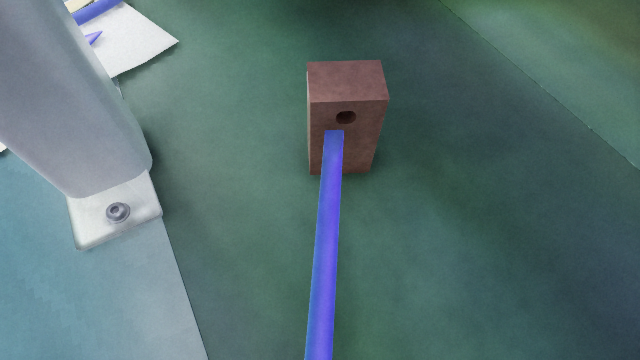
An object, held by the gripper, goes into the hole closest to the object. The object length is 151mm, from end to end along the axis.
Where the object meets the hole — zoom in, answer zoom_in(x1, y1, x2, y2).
zoom_in(270, 90, 370, 190)
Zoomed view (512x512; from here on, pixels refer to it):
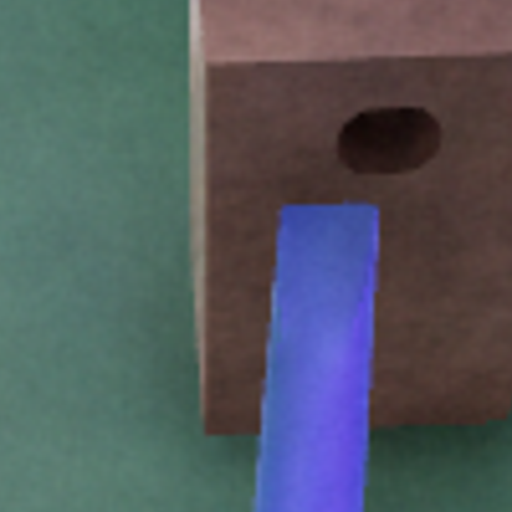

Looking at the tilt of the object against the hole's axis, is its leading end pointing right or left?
Right

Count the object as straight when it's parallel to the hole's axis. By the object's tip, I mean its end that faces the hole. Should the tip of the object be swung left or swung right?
It should be swung left.

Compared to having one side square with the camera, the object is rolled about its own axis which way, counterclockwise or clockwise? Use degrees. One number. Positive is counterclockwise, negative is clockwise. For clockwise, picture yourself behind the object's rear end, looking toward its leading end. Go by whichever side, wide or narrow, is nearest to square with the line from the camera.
7
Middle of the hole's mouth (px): [389, 142]
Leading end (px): [329, 206]
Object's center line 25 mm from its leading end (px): [312, 455]
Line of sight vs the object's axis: 50 degrees
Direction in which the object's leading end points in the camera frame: [0.08, -0.85, 0.52]
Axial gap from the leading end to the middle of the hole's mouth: 7.0 mm
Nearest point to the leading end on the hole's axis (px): [398, 204]
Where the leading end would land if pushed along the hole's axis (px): [322, 144]
